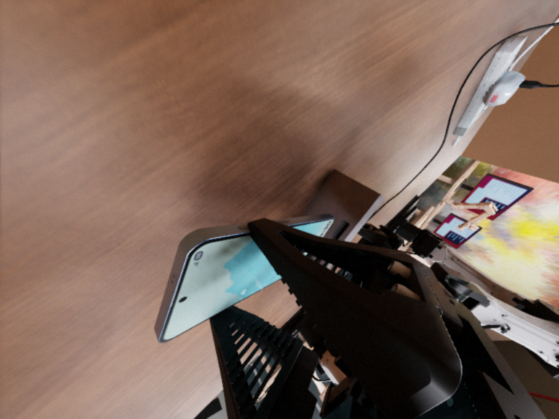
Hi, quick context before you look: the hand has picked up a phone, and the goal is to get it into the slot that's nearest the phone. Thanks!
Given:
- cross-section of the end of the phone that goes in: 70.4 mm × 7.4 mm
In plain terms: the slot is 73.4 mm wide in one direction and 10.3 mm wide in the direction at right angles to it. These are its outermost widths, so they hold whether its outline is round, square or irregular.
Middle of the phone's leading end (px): (316, 241)
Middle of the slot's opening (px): (327, 245)
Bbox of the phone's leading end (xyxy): [300, 215, 335, 264]
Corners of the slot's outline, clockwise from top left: (342, 218), (349, 224), (313, 271), (307, 265)
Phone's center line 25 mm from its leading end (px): (305, 245)
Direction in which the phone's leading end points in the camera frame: [0.61, -0.02, 0.79]
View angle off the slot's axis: 23 deg
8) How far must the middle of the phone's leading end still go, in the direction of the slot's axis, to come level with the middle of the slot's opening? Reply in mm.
Unclear from this far: about 20 to 44 mm. A closer look would settle it.
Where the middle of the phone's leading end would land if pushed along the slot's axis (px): (326, 241)
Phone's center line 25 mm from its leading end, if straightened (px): (305, 240)
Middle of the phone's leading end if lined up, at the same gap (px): (317, 245)
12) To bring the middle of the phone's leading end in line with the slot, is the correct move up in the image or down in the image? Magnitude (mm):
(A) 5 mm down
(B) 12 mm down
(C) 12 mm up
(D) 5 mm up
A
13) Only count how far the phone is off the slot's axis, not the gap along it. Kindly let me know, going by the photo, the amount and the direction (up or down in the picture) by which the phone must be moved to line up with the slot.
Down, 5 mm
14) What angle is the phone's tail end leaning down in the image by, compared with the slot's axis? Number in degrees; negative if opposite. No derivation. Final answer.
11
